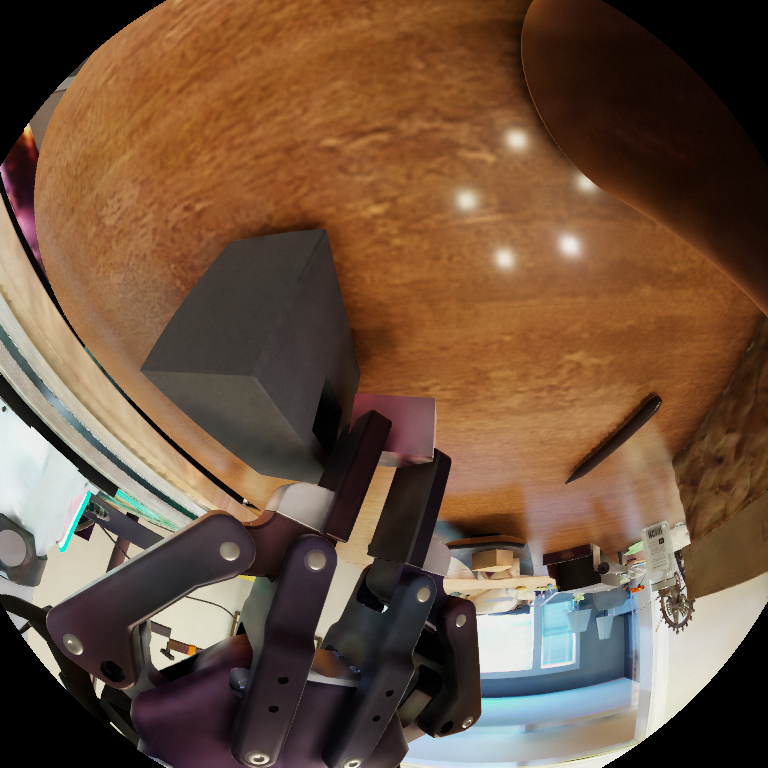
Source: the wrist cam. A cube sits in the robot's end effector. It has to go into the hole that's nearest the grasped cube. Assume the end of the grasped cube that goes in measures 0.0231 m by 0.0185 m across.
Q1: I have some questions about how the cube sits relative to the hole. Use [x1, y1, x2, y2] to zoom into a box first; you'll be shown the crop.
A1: [260, 330, 450, 520]
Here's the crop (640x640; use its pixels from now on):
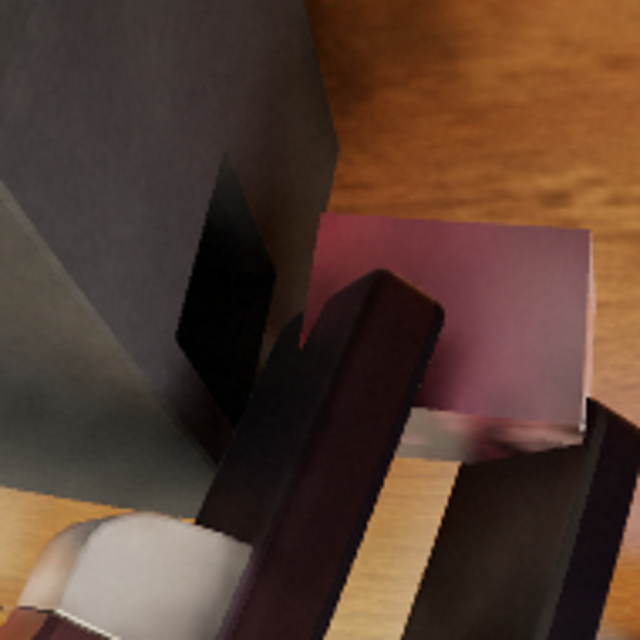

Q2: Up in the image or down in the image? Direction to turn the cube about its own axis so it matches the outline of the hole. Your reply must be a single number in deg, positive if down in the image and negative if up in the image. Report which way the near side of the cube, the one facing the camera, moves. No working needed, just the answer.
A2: -6

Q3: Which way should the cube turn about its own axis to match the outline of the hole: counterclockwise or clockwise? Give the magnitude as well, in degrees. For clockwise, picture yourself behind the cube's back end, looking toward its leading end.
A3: 6 deg clockwise

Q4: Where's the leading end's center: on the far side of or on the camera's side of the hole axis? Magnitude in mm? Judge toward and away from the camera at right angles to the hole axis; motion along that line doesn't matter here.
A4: 8 mm to the far side

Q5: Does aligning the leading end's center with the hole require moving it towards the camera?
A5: Yes

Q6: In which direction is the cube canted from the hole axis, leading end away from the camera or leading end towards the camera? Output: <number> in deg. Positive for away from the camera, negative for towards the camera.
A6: 1

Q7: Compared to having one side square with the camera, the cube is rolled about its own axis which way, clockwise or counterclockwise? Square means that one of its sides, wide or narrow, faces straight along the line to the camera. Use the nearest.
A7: Clockwise

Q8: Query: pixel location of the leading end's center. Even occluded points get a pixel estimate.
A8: (330, 341)

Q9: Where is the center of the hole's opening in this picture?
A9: (232, 302)

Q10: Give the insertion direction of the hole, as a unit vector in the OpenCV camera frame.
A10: [-0.99, -0.05, 0.14]

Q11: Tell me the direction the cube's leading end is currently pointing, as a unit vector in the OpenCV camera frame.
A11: [-0.99, -0.04, 0.16]

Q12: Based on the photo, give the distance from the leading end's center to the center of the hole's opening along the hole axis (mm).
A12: 8

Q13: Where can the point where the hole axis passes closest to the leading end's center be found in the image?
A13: (316, 309)

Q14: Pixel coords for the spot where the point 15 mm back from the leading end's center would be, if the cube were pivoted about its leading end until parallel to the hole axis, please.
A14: (477, 352)

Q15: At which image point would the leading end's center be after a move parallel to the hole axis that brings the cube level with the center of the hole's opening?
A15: (253, 334)

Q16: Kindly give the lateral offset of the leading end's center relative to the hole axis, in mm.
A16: 8
